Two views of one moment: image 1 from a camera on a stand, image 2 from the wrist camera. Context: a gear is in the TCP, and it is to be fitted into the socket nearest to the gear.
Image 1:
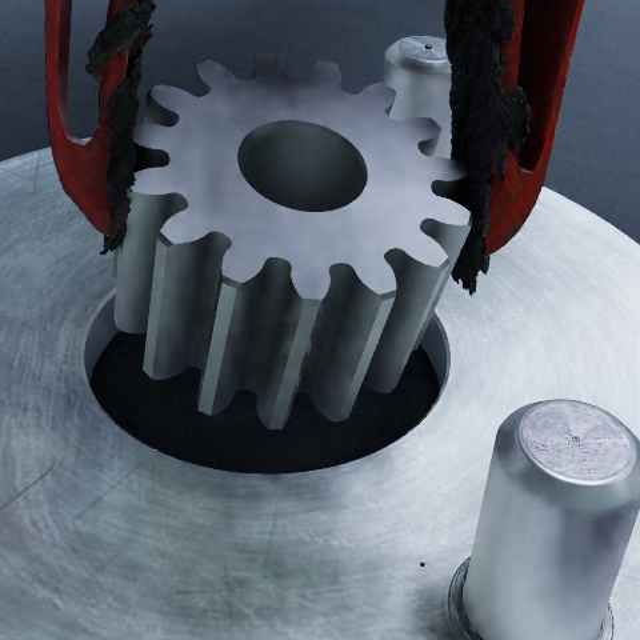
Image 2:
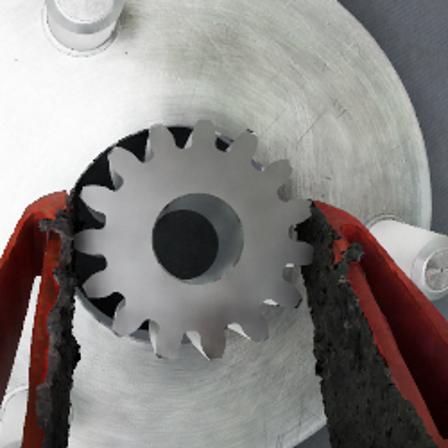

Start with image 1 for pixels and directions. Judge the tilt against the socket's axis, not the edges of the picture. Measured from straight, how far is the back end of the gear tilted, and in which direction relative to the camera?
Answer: 14°, toward the camera

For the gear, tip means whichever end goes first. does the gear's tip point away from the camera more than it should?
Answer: yes

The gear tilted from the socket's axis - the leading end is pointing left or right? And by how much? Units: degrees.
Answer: 8 deg left
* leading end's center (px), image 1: x=270, y=297
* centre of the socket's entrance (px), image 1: x=268, y=339
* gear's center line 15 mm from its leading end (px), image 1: x=288, y=222
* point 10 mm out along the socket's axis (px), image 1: x=270, y=282
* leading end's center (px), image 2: x=182, y=244
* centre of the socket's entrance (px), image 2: x=175, y=239
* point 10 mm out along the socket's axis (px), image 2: x=184, y=249
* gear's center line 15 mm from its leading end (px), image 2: x=191, y=241
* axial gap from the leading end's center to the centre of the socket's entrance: 8 mm
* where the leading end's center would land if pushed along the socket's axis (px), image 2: x=176, y=237
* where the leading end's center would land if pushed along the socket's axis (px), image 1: x=269, y=341
